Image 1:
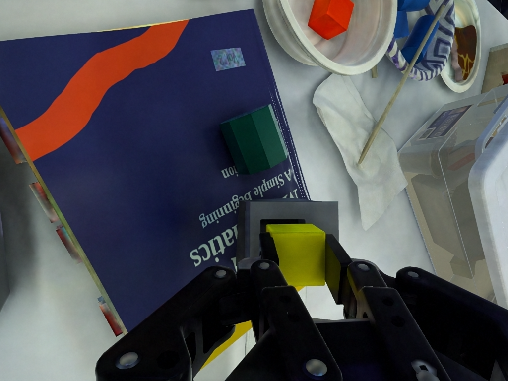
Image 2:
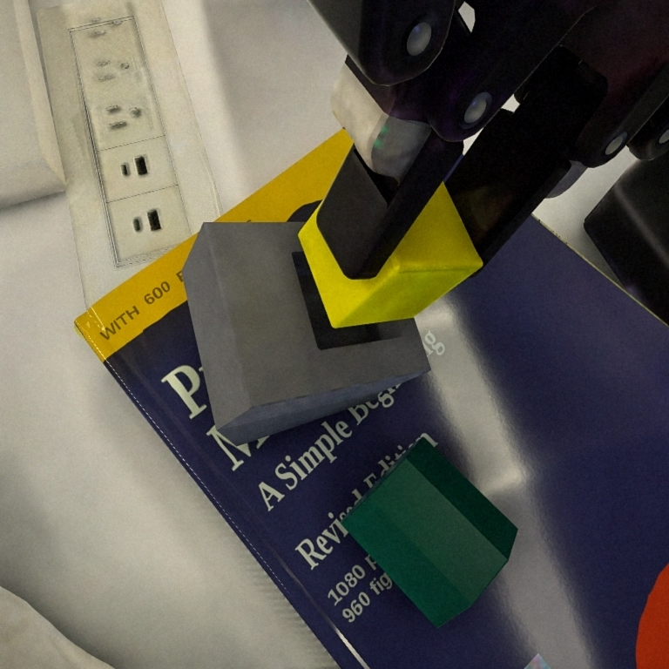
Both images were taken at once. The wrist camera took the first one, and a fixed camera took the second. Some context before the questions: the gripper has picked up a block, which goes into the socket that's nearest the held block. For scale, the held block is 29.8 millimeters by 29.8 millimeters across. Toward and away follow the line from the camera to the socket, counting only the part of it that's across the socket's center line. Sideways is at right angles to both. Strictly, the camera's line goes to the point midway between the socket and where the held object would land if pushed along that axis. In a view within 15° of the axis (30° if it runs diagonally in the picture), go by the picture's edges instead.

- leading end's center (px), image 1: (289, 247)
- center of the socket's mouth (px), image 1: (283, 242)
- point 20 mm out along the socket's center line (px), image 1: (290, 246)
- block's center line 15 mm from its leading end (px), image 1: (293, 252)
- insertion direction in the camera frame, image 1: [-0.12, 0.05, 0.99]
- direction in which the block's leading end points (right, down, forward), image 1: [-0.05, -0.04, 1.00]
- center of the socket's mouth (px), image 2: (348, 295)
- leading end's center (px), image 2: (356, 277)
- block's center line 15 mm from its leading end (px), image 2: (385, 248)
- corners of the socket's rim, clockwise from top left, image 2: (290, 251), (374, 248), (403, 336), (318, 350)
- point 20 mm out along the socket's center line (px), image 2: (384, 266)
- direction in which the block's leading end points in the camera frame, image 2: [-0.48, 0.42, 0.77]
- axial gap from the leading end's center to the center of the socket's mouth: 0.0090 m
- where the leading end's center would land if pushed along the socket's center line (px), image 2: (341, 290)
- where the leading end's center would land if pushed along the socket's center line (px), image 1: (286, 245)
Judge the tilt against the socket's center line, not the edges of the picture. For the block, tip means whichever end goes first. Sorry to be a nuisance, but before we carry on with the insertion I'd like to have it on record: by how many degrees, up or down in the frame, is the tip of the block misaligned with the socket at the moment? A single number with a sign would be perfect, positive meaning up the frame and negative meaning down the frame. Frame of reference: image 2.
-3.0°
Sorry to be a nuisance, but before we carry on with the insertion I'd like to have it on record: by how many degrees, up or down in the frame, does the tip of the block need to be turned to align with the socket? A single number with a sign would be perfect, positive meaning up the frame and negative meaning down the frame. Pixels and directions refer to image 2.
+3.0°
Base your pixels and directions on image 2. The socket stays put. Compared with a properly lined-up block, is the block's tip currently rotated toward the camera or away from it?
The tip is rotated 5.7° toward the camera.
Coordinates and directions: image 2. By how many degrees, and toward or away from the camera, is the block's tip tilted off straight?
5.7 degrees, toward the camera.
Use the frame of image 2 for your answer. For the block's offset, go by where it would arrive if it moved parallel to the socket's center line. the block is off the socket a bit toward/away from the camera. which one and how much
toward, 0.9 mm
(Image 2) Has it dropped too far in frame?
No
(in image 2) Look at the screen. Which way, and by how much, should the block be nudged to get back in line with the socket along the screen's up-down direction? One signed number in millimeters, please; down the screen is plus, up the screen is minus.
+2.6 mm
